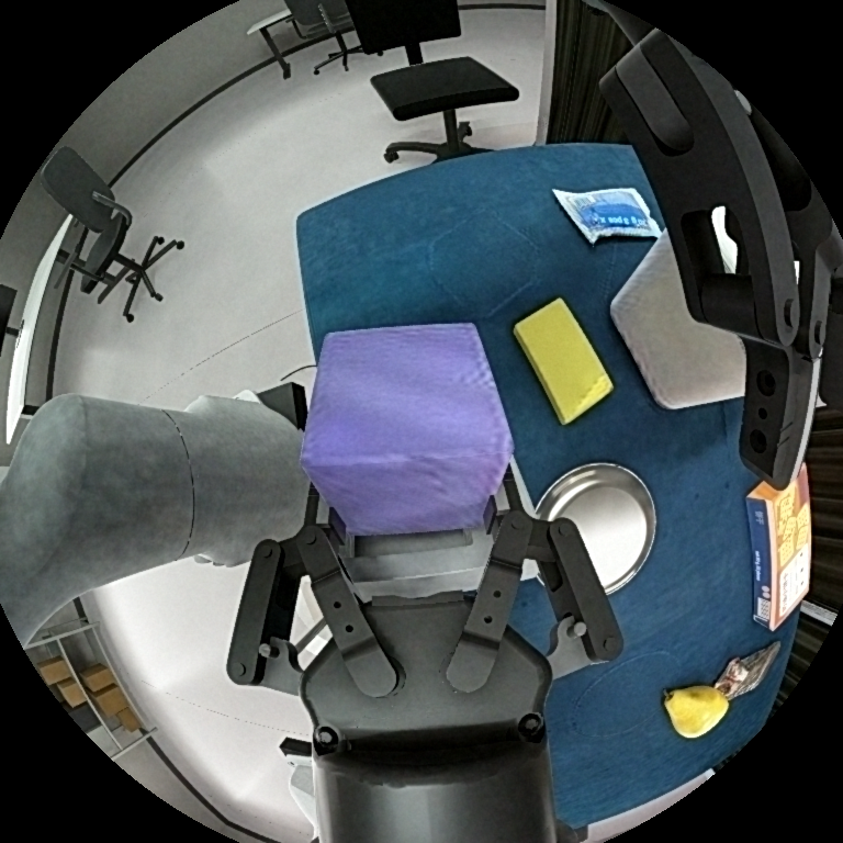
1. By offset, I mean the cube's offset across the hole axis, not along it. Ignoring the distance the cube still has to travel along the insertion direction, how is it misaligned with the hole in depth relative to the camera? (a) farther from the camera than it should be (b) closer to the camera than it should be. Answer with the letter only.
a

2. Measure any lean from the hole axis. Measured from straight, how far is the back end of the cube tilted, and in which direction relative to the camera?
10°, toward the camera

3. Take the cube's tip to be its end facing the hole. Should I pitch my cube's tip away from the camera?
No.

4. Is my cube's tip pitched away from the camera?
Yes.

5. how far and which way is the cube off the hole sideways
7 mm right

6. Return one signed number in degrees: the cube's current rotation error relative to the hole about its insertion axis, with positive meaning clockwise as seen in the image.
2
